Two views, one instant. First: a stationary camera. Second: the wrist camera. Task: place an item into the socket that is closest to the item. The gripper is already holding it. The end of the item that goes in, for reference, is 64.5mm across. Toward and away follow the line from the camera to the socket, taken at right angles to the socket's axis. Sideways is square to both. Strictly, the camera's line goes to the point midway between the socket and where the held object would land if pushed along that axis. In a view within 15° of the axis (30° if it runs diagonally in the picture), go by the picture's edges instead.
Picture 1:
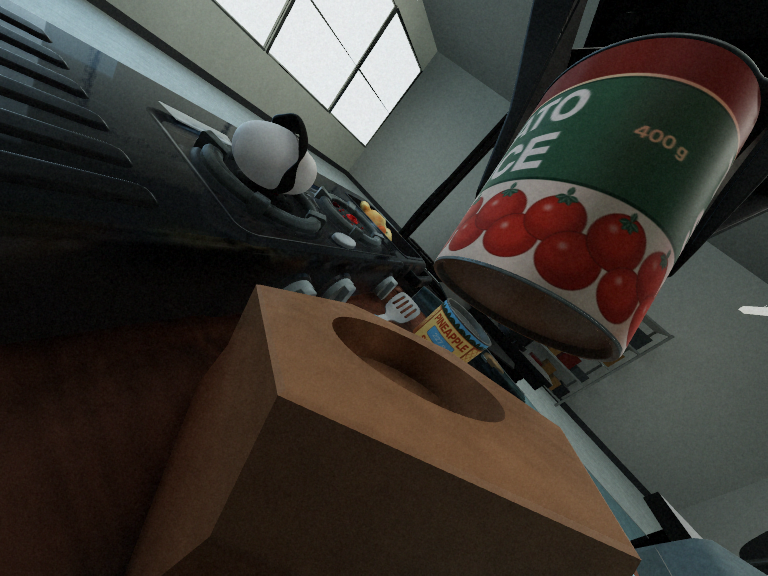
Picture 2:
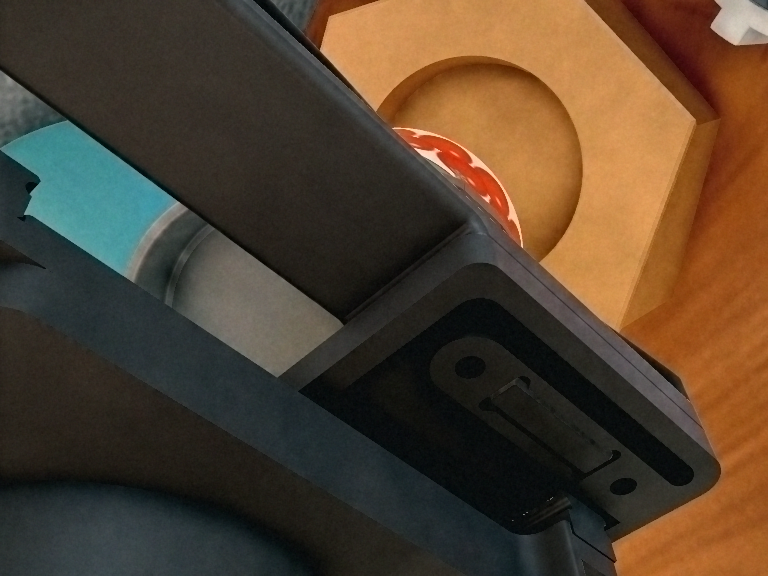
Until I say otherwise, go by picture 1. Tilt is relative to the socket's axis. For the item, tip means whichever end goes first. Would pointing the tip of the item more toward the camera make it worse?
Yes
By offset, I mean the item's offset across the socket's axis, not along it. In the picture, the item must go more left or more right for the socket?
More left
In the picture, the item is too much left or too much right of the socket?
Too much right
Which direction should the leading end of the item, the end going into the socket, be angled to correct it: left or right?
right
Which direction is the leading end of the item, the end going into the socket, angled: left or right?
left
